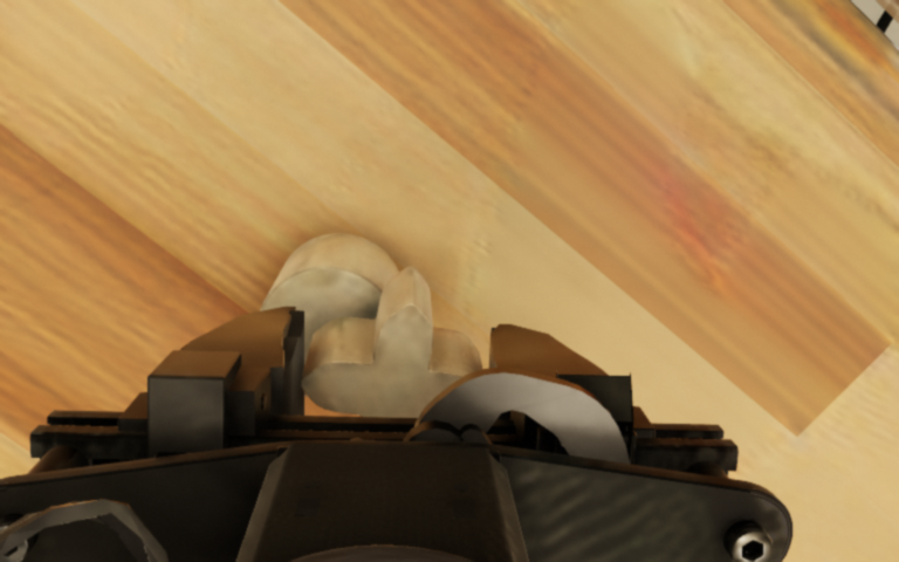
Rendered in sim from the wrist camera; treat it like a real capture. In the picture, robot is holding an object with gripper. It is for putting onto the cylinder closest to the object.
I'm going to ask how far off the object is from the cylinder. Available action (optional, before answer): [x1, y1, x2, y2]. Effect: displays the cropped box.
[30, 12, 580, 562]
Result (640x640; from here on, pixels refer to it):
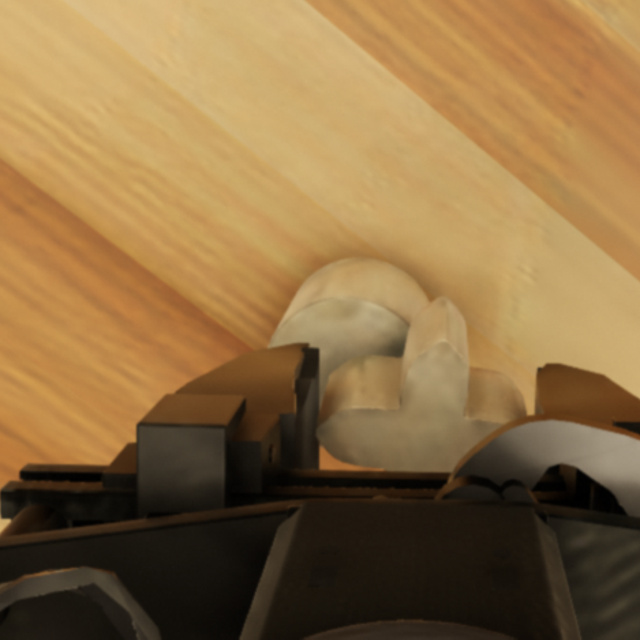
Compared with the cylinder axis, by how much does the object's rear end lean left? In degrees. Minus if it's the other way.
-1.2
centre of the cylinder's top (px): (347, 376)
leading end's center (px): (427, 388)
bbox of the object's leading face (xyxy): [325, 291, 527, 480]
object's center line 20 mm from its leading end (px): (425, 433)
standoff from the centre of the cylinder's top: 2.2 mm
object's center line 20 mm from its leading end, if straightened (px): (423, 431)
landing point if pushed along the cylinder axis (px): (427, 383)
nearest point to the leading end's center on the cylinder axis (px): (345, 380)
